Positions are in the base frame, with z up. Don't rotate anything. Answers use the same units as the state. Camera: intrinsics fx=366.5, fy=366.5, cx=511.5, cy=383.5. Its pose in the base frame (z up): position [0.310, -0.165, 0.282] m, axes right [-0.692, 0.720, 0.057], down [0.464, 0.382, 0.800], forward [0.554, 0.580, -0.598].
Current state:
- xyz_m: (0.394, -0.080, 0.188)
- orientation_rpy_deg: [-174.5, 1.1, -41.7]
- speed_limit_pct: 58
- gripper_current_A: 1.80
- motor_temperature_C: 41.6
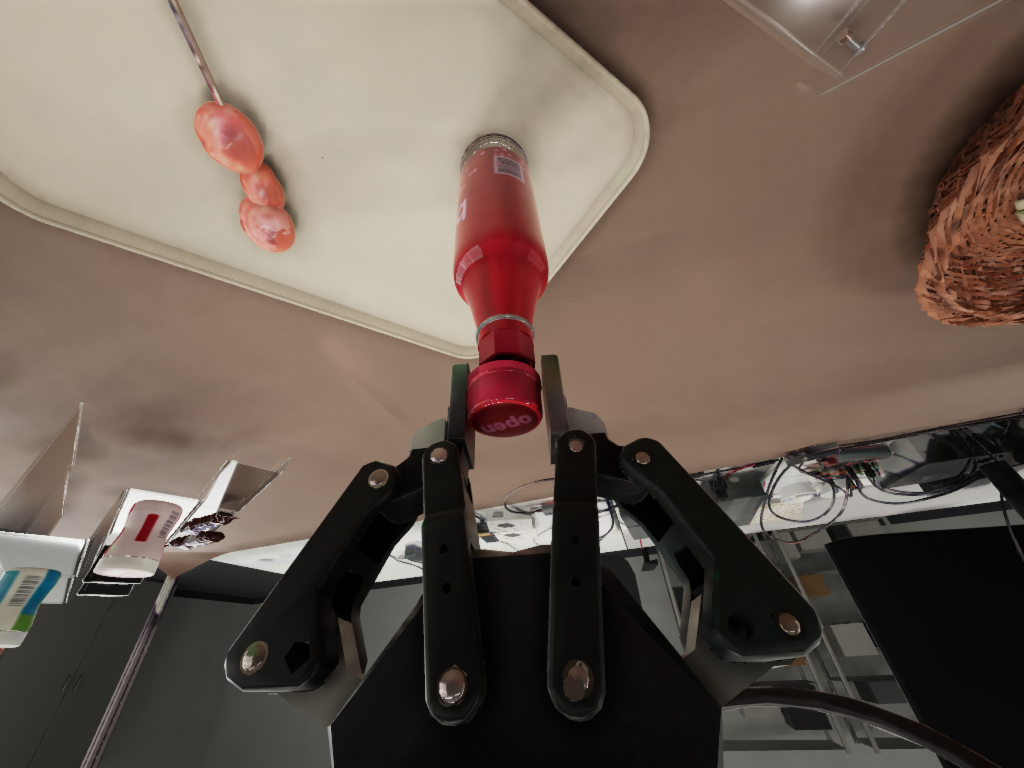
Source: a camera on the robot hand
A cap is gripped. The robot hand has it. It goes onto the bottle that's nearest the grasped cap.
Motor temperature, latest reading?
41.6 C

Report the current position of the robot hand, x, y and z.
(0.394, -0.080, 0.188)

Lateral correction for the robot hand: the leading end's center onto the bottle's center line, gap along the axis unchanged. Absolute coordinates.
(0.393, -0.078, 0.188)
